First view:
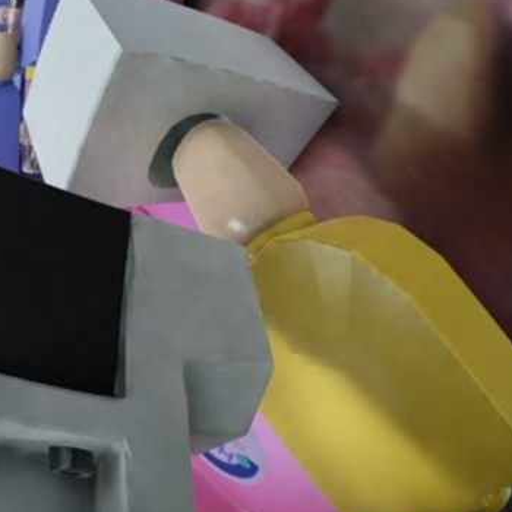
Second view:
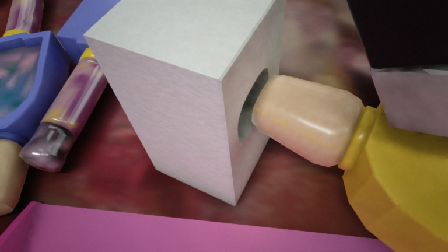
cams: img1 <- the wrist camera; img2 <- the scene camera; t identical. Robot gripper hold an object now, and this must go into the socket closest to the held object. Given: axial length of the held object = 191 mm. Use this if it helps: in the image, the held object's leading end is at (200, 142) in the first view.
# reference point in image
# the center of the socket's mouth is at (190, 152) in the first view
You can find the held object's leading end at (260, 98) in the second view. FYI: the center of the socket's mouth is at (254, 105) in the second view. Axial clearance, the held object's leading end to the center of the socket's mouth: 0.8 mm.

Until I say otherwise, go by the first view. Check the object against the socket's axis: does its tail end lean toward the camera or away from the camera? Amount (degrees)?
away, 4.1°
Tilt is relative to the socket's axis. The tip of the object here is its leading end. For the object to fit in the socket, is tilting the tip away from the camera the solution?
Yes
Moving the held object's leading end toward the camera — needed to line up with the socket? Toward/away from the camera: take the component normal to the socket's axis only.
no
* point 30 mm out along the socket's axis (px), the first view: (247, 231)
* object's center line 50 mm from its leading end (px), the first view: (307, 288)
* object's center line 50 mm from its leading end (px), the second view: (393, 154)
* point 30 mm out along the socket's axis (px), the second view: (332, 132)
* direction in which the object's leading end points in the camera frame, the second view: [-0.86, -0.40, 0.30]
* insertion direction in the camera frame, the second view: [-0.89, -0.34, 0.31]
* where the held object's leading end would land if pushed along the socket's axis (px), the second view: (258, 97)
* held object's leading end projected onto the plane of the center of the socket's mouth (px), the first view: (198, 140)
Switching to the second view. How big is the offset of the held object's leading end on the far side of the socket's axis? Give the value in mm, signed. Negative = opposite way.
+3.1
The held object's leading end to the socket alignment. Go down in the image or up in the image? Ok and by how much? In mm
down, 3.4 mm
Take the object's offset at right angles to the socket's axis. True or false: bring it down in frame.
True
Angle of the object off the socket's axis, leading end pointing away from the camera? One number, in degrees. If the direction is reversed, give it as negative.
-0.4
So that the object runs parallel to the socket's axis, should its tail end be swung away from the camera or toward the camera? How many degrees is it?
toward, 0.4°
